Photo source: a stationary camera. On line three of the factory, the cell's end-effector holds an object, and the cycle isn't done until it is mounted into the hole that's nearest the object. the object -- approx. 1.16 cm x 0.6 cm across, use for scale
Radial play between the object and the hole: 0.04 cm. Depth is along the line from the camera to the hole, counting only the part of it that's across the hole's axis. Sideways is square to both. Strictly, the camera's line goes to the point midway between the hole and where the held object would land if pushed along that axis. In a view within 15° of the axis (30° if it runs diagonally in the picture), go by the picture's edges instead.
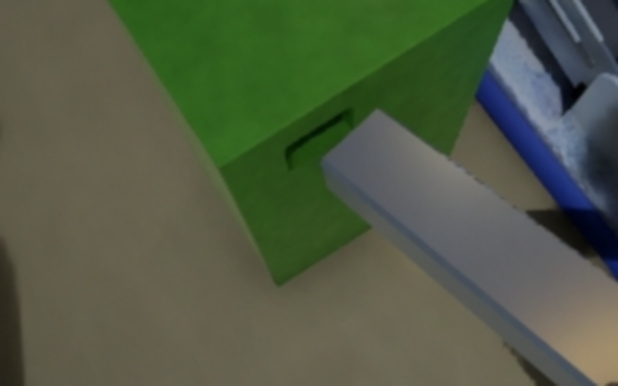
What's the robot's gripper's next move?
Swing the object's back end 14° left and 11° to the far side, pivoting on its leading end. Move the object 3.2 mm left and 4.4 mm to the far side. Then slide it straight in.
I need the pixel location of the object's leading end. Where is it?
(353, 148)
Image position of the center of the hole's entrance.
(319, 139)
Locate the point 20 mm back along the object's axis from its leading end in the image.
(457, 230)
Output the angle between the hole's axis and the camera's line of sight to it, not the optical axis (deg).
63
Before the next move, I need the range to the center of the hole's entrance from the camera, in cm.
8.2 cm
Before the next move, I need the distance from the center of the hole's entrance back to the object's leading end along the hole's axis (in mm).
6.6
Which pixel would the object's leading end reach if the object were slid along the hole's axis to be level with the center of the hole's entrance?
(328, 112)
